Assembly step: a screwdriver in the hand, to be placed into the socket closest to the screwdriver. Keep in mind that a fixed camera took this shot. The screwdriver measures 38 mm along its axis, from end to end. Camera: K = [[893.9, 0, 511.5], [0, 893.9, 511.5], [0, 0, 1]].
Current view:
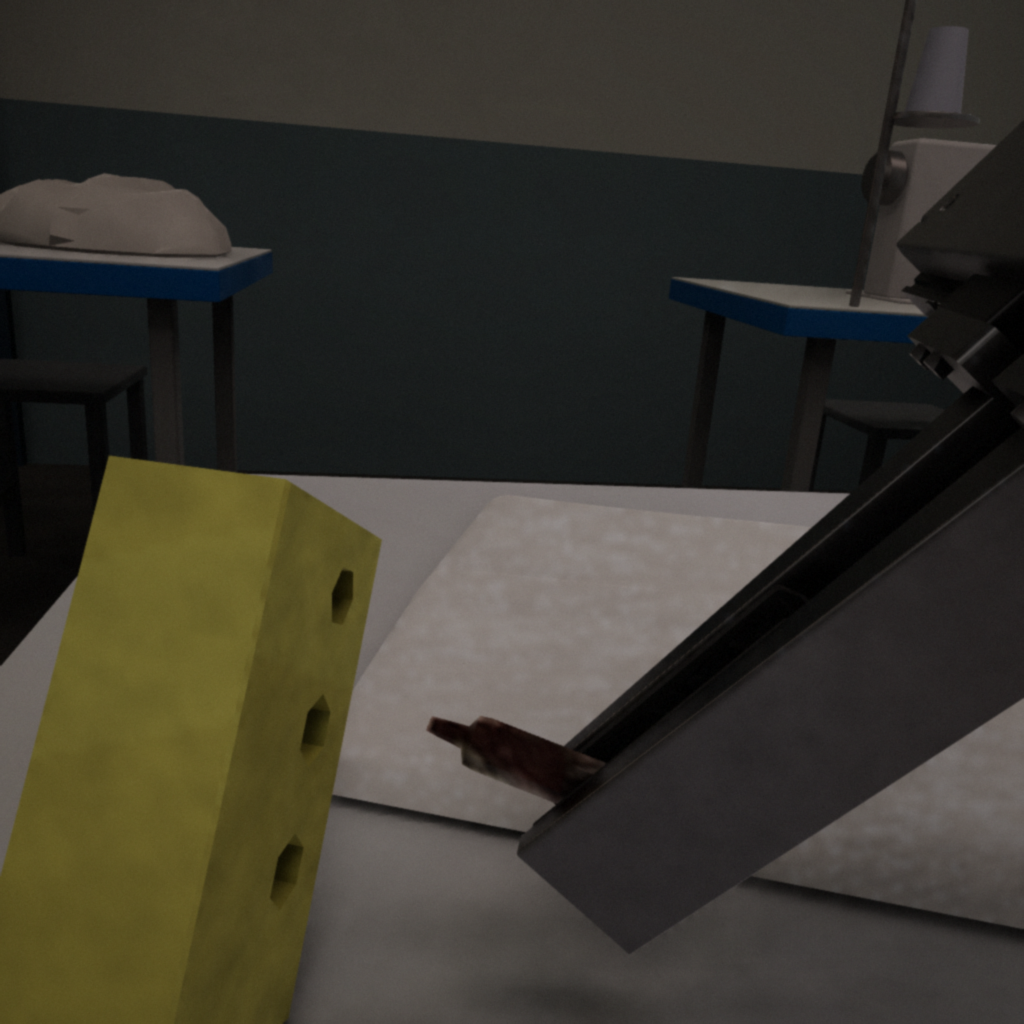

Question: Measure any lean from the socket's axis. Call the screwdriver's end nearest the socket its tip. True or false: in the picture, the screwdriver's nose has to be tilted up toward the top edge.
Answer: False
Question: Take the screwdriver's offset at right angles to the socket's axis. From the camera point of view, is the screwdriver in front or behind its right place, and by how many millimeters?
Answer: Behind, 2.5 mm
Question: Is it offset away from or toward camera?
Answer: Away
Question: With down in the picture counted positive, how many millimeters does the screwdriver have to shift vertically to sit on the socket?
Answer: 4.1 mm
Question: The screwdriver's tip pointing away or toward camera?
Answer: toward
